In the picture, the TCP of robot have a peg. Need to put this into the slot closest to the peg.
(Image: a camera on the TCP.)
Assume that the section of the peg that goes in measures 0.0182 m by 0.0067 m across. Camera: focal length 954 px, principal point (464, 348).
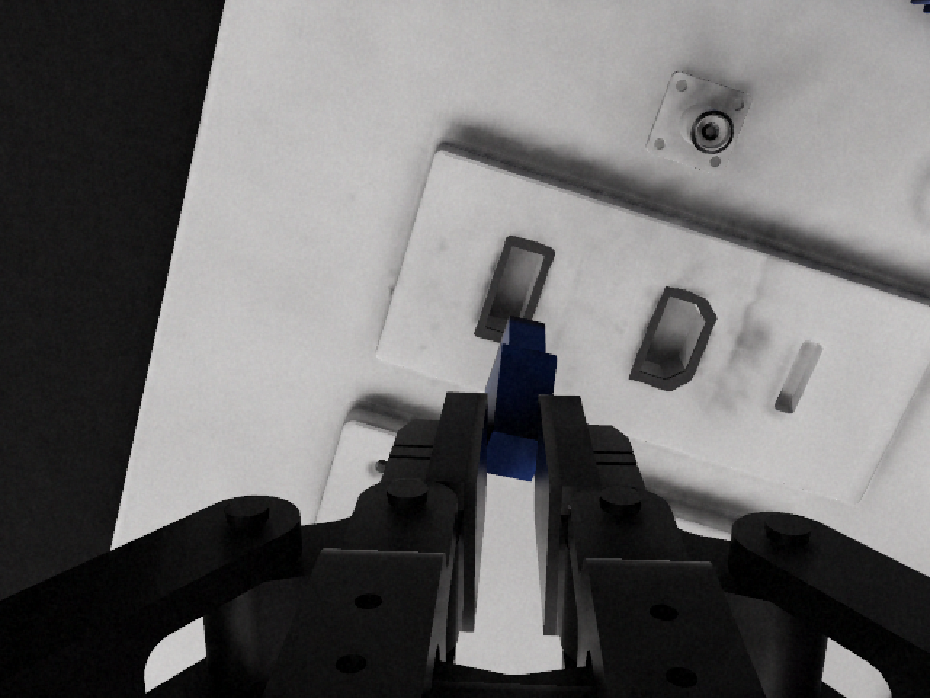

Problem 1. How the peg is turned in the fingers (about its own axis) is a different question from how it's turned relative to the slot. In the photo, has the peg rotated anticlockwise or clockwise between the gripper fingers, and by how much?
It has rotated 14° clockwise between the fingers.
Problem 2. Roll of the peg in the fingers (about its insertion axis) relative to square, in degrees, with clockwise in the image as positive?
14°
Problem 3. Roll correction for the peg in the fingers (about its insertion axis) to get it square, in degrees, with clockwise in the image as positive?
-14°
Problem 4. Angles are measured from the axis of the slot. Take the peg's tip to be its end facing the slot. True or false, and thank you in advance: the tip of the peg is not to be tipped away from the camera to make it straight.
False
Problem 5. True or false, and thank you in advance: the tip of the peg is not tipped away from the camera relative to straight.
True
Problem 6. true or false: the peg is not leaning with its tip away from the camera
true
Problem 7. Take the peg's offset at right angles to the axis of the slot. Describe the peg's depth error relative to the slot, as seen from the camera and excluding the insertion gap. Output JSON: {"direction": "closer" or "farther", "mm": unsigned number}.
{"direction": "farther", "mm": 3}
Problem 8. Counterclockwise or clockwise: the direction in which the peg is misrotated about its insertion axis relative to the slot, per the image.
counterclockwise
